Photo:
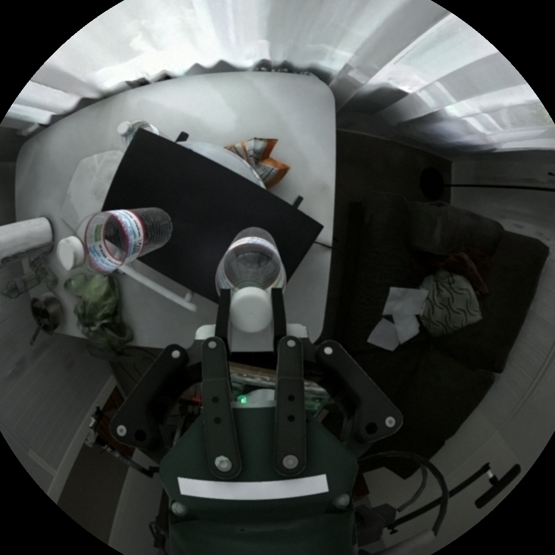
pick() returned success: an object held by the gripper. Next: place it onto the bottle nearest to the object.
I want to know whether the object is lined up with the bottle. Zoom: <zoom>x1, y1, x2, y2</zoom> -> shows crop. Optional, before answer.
<zoom>210, 260, 310, 360</zoom>
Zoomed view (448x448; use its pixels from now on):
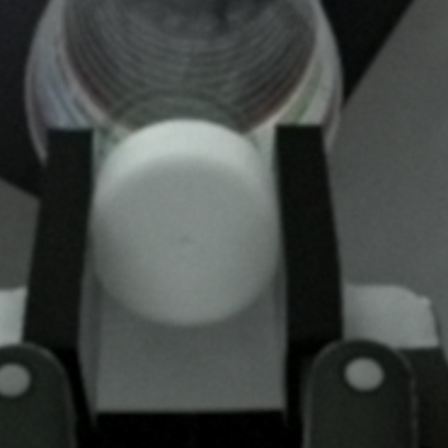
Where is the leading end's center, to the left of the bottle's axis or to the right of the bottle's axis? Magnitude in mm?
2.1 mm right
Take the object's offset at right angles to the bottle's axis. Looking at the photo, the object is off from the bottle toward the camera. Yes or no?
Yes
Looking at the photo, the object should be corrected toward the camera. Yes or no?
No
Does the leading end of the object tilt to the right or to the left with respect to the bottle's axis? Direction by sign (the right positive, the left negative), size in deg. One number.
-0.5
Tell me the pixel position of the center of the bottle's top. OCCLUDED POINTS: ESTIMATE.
[175, 169]
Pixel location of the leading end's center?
[186, 210]
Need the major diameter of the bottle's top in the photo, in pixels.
174
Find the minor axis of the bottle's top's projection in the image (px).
156
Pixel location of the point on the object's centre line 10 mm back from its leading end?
[185, 241]
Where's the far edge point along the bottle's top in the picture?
[170, 246]
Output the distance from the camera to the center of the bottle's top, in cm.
15.9 cm
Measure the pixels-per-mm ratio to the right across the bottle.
6.2
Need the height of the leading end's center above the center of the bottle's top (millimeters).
17.4
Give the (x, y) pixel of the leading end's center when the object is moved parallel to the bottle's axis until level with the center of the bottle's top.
[188, 161]
